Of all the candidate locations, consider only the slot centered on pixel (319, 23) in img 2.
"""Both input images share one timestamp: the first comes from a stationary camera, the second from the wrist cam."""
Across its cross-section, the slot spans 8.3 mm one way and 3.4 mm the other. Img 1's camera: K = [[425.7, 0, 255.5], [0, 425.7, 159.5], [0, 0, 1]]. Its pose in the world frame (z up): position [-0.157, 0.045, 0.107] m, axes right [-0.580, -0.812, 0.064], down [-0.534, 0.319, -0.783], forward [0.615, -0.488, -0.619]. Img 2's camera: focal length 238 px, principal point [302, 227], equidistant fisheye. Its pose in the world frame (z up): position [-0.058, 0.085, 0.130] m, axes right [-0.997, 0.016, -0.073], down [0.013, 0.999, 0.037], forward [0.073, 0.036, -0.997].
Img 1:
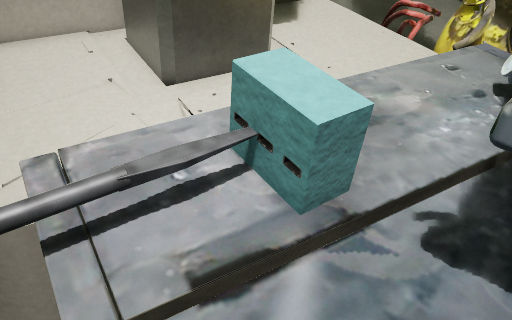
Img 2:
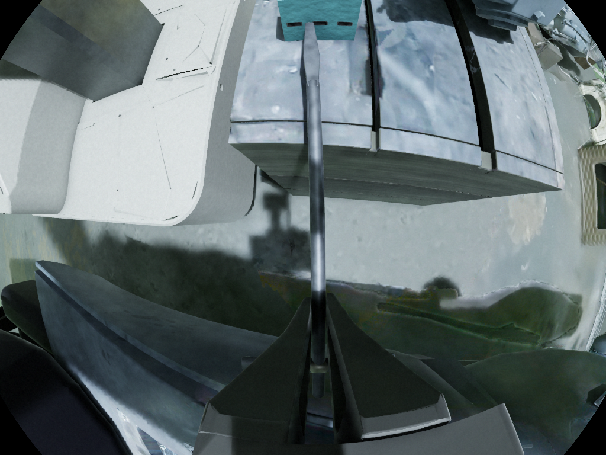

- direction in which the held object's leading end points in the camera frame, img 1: [0.81, -0.32, 0.50]
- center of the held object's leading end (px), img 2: [309, 22]

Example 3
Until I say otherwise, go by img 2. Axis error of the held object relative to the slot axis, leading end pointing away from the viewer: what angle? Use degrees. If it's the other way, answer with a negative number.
0
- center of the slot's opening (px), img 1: [265, 142]

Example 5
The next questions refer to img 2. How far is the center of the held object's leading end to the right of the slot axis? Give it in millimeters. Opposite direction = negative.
-6.1

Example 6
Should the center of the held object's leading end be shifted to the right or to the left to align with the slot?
right
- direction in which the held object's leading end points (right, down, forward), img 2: [-0.02, -1.00, -0.03]
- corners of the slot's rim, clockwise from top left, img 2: [312, 21], [326, 21], [326, 25], [312, 25]
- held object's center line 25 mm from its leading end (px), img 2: [311, 50]

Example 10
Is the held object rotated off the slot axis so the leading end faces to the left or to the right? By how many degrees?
0°

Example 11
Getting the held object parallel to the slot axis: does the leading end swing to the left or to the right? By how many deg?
0°
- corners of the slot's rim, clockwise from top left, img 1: [258, 132], [272, 145], [271, 152], [257, 140]

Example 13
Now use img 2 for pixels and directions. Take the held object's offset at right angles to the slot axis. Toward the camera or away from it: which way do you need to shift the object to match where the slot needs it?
Away

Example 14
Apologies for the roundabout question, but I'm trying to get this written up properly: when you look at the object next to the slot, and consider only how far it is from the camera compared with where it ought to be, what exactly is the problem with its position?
It's too close to the camera
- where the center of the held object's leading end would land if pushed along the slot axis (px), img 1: [255, 130]
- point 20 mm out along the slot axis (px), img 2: [321, 45]
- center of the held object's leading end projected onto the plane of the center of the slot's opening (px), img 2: [309, 21]
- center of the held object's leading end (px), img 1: [253, 130]
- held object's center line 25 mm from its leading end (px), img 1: [193, 152]
